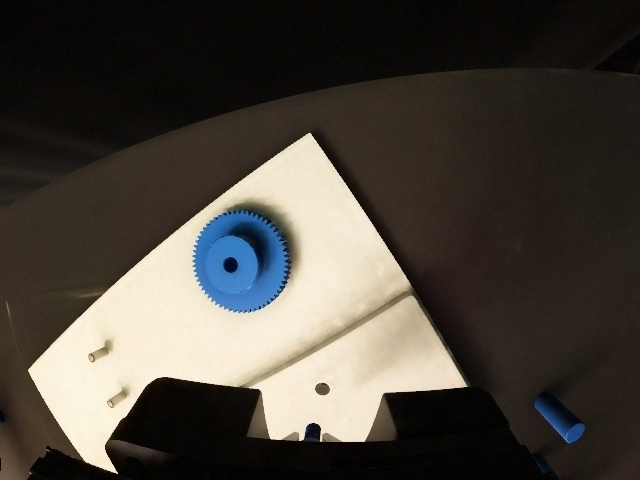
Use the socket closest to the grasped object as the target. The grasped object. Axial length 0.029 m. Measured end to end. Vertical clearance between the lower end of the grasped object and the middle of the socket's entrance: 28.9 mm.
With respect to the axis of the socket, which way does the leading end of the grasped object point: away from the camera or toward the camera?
Away
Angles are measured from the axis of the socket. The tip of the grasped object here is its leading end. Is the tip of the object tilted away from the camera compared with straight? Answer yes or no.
yes
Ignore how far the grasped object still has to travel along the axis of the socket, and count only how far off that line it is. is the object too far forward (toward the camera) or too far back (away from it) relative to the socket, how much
too far back, 10.2 mm
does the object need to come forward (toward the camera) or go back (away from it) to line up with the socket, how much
forward, 10.2 mm
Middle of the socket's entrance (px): (322, 389)
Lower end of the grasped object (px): (313, 428)
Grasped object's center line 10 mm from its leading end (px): (312, 437)
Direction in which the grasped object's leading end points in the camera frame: [0.04, 0.08, 1.00]
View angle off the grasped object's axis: 29°
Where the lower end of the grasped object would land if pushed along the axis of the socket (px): (319, 402)
